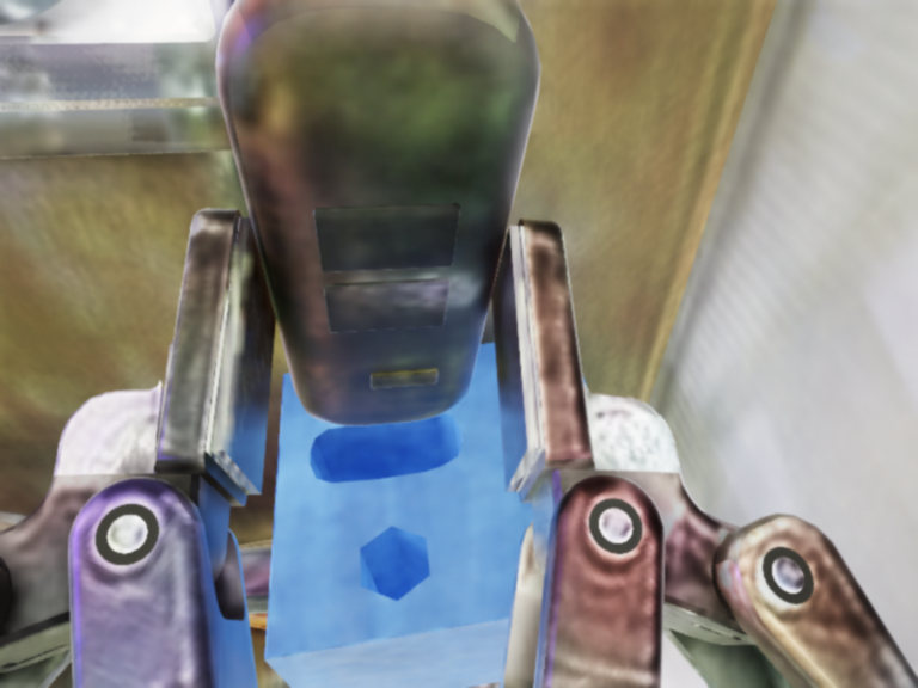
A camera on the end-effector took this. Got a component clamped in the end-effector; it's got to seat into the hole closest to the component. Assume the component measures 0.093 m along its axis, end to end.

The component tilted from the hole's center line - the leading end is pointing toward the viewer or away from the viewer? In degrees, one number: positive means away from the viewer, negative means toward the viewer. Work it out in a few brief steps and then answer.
Leading end at (385, 406)
50 mm back along its center line: (383, 259)
If it were straight, that would be at (337, 220)
The difference has a component of 40.8 px toward the viewer
At about 3.87 px/mm, that's 40.8 / 3.87 = 10.5 mm
Its rear end leans asin(10.5 / 50) = 12° that way, so its leading end points away from the viewer
Answer: 12

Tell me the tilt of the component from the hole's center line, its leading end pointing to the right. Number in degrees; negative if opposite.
-6

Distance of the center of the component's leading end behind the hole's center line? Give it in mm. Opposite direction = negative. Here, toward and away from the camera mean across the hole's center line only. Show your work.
Leading end at (385, 406), hole at (386, 447)
Gap along the axis ≈ 28.9 mm
Pushed straight in, it lands at (402, 475)
Its miss has a component of 30.9 px toward the viewer
Scale that way ≈ 3.27 px/mm
Offset = 30.9 / 3.27 = 9.4 mm
Answer: -9.4

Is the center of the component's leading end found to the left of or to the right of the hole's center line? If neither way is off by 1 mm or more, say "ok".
Right

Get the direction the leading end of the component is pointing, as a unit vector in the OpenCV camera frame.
[-0.09, 0.54, 0.84]

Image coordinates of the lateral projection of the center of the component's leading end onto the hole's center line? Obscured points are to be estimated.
(366, 378)
